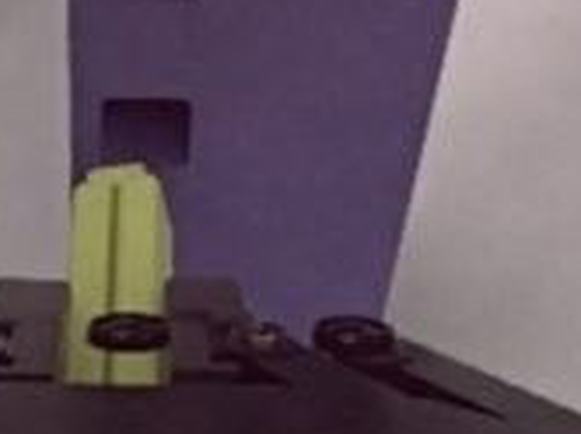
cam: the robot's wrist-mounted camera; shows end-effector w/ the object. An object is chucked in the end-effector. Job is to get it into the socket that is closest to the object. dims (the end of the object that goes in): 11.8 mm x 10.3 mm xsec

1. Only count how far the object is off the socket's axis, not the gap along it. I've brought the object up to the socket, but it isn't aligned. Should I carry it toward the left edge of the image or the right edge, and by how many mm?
The right edge, 3 mm
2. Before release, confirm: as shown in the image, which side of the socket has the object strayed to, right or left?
Left
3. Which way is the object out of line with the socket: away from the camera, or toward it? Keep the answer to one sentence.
It is out of line toward the camera.
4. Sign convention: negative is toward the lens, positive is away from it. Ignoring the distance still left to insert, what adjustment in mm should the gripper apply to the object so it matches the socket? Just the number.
4
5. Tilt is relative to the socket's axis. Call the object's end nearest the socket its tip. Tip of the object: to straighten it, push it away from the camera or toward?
Toward
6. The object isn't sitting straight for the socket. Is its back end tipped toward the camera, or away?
Toward
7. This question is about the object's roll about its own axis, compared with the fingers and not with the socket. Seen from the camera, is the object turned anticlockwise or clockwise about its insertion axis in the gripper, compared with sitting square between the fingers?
Anticlockwise
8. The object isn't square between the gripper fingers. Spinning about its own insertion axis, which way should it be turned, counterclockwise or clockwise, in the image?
clockwise
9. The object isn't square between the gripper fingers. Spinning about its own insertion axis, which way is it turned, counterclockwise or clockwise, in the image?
counterclockwise
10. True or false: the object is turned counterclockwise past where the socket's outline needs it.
True
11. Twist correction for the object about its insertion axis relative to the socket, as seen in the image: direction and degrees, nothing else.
clockwise 12.0°
